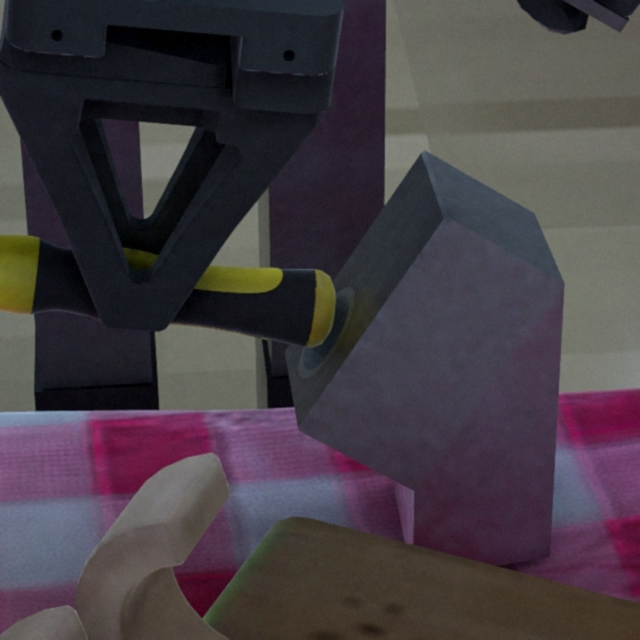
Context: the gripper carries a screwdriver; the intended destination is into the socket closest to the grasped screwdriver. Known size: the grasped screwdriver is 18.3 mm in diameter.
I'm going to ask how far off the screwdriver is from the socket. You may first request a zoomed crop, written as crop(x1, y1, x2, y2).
crop(130, 170, 390, 430)
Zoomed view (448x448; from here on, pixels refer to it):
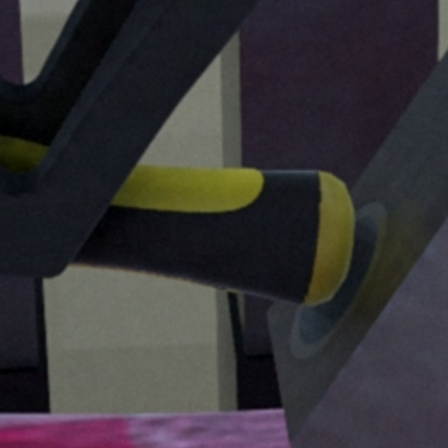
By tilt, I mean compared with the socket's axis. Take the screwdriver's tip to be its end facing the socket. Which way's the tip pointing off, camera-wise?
Toward the camera.
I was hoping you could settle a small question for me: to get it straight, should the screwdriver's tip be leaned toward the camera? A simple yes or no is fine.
No
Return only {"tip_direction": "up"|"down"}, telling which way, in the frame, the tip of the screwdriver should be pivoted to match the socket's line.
{"tip_direction": "down"}
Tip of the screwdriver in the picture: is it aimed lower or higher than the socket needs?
higher
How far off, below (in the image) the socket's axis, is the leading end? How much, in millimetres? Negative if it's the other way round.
-5.0
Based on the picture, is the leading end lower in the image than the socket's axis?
No
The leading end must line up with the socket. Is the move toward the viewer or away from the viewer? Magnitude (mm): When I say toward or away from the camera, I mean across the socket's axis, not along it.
Away, 3.8 mm
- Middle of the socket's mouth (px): [338, 280]
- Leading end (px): [346, 242]
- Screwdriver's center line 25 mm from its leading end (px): [164, 221]
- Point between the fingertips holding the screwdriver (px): [7, 231]
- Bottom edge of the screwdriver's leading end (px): [339, 301]
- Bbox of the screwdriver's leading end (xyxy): [335, 184, 358, 301]
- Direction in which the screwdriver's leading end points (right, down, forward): [0.98, 0.11, 0.15]
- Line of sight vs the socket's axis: 72 deg
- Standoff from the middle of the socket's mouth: 2.6 mm
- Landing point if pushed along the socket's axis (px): [363, 251]
